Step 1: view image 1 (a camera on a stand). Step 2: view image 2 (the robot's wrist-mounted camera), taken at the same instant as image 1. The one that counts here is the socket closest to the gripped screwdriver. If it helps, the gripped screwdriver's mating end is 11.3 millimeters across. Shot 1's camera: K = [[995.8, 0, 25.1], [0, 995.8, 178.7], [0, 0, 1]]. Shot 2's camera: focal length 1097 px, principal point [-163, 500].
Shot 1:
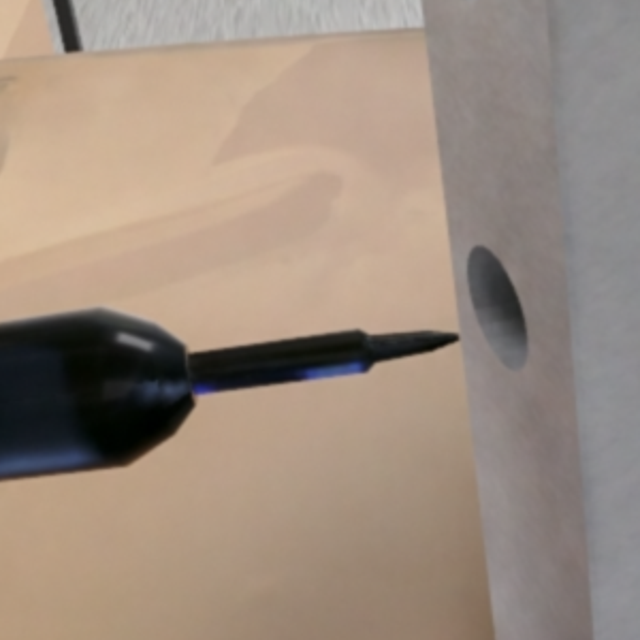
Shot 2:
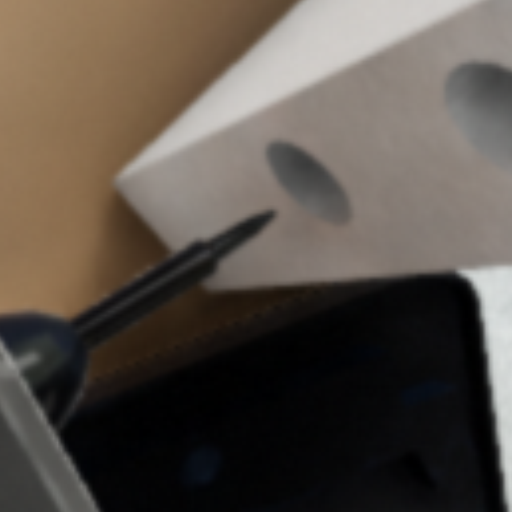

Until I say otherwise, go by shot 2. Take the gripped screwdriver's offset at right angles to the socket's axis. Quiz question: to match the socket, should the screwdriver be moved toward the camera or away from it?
Toward it
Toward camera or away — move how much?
2.4 mm toward the camera.
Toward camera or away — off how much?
2.4 mm away from the camera.
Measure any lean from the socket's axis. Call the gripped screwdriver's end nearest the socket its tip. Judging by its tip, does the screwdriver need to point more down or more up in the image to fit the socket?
up
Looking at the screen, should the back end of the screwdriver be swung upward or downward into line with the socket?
downward
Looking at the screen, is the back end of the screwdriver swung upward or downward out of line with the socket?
upward
